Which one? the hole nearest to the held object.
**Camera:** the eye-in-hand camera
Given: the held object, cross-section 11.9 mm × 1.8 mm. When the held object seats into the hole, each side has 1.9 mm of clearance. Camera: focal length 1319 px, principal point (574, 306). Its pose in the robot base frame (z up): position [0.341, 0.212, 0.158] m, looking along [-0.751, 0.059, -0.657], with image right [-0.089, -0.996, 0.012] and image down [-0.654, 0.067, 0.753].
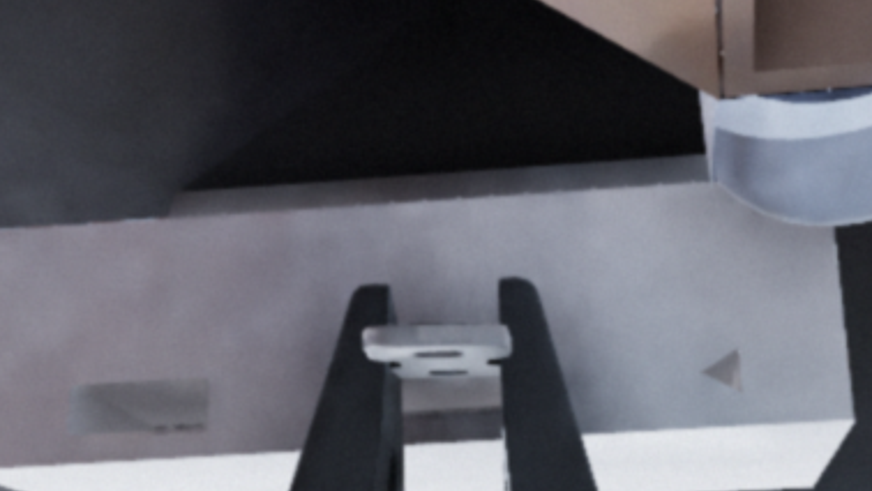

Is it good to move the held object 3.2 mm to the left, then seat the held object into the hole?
Not yet. Swing the held object's back end 8° to the left and 10° toward the top of the picture, pivoting on its leading end. Then make that move, and push it straight in.

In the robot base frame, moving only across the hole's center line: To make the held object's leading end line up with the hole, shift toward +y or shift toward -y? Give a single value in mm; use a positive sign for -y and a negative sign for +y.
-3.3

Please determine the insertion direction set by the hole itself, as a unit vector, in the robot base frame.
[-0.91, 0.00, -0.42]

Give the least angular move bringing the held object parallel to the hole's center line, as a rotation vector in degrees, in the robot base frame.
[-3, 10, 7]

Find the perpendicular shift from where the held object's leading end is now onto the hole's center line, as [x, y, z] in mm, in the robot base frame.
[-0.3, 3.3, 0.8]
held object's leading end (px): (451, 369)
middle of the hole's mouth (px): (428, 388)
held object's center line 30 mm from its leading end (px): (439, 344)
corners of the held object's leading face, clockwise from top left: (401, 361), (500, 359), (500, 376), (401, 378)
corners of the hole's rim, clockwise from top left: (357, 367), (500, 359), (501, 410), (356, 418)
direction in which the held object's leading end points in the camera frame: [-0.06, 0.11, 0.99]

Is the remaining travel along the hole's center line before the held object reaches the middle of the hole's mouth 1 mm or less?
no
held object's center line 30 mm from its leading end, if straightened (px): (391, 284)
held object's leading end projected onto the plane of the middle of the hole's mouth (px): (458, 379)
